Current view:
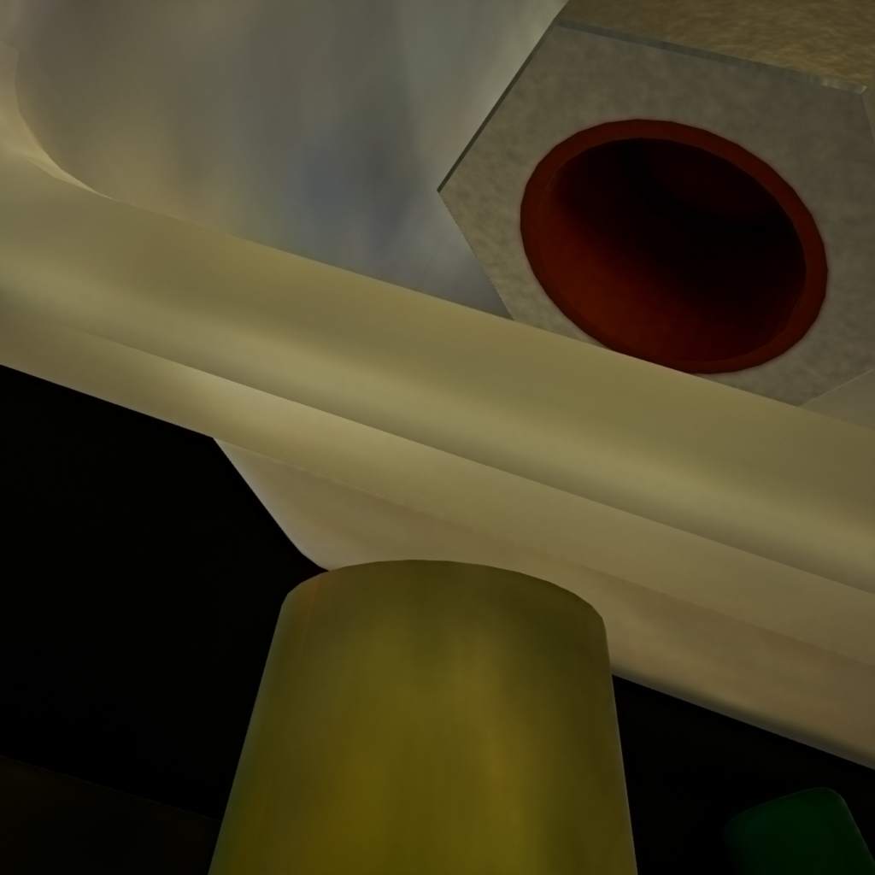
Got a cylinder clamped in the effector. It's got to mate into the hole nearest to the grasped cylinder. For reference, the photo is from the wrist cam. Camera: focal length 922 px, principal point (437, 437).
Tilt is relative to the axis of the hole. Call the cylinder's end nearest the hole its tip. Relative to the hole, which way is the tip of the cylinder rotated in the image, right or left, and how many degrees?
Left, 24 degrees

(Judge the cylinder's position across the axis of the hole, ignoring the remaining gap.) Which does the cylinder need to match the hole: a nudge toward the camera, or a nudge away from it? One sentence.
It needs a nudge away from the camera.
